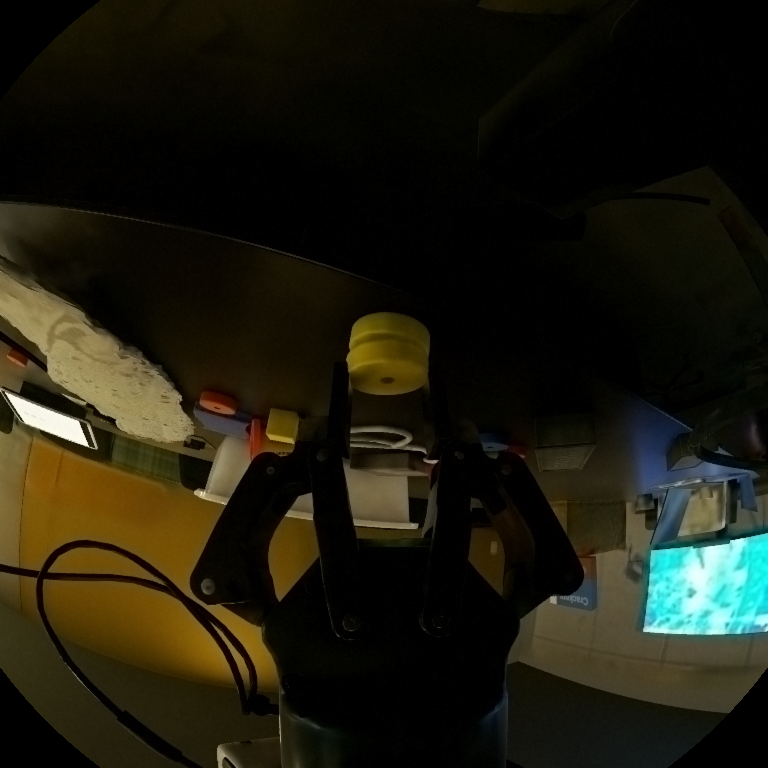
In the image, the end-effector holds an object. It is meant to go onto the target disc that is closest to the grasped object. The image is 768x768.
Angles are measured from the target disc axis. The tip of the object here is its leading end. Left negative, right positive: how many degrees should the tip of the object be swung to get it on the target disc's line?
7°
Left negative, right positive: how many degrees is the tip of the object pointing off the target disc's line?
-7°
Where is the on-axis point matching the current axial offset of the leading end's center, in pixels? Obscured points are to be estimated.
(388, 358)
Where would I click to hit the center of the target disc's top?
(388, 353)
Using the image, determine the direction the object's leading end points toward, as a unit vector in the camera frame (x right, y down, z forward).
[-0.02, -0.92, 0.40]
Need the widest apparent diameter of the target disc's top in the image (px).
80 px
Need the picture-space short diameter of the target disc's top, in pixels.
37 px
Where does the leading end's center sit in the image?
(387, 358)
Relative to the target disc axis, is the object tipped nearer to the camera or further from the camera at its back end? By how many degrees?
nearer, 1 deg
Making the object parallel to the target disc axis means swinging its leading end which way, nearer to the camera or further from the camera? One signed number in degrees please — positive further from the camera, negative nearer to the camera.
-1
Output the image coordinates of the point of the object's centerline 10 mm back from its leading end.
(387, 378)
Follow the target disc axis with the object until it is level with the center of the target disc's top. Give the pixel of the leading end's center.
(387, 353)
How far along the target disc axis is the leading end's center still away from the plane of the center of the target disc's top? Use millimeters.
2 mm
